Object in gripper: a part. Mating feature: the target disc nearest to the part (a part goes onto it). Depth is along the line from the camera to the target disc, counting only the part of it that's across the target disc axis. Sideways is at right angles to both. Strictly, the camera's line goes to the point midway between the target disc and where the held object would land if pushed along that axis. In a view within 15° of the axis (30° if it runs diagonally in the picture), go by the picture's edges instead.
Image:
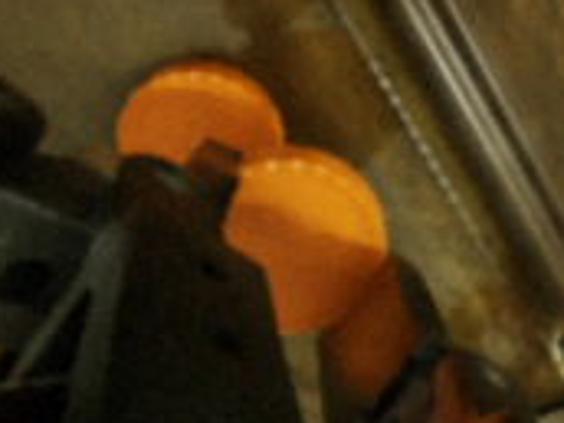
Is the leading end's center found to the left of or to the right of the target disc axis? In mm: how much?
Right, 20.7 mm

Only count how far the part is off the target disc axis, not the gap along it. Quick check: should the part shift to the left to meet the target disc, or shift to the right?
It should shift to the left.

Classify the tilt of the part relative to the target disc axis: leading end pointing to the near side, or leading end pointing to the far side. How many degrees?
Far side, 5°

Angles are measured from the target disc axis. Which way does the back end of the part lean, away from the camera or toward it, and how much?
Toward the camera, 5 degrees.
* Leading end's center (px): (290, 232)
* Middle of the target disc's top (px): (198, 148)
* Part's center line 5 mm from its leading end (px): (288, 246)
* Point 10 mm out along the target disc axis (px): (187, 170)
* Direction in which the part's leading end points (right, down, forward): [-0.06, -0.37, 0.93]
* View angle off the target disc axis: 27°
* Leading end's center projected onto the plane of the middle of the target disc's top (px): (303, 170)
